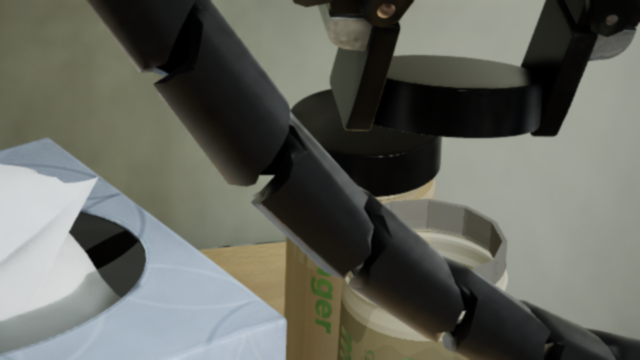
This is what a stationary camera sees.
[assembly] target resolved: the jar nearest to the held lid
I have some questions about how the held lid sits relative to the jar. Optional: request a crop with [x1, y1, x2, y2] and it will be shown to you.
[240, 10, 560, 330]
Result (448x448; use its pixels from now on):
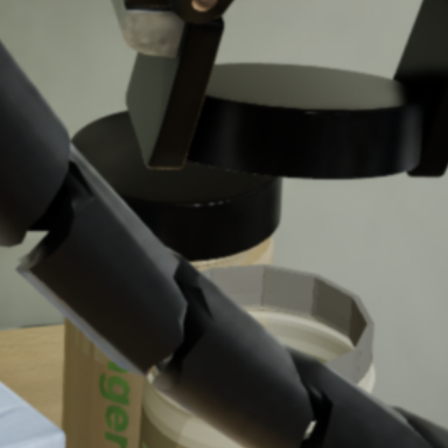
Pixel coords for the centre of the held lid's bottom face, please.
[290, 151]
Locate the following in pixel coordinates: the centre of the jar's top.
[263, 317]
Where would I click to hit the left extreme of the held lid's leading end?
[160, 142]
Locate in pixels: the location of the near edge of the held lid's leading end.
[288, 178]
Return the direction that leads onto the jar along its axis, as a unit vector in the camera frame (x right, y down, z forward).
[-0.04, 0.88, 0.48]
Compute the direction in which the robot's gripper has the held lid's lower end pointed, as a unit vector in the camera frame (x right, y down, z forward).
[-0.06, 0.97, 0.23]
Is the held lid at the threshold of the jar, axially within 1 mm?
No
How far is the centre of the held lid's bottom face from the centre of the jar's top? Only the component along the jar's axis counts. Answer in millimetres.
37.9 mm
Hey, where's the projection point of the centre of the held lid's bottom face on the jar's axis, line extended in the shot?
[275, 149]
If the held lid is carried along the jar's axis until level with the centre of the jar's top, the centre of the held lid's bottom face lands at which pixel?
[277, 319]
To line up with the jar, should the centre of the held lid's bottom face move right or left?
Left
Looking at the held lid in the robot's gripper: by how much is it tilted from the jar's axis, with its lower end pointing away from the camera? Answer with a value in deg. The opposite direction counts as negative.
-15
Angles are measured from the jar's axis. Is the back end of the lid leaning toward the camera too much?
No
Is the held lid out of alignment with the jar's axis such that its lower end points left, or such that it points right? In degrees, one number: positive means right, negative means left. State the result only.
0
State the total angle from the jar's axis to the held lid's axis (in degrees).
15
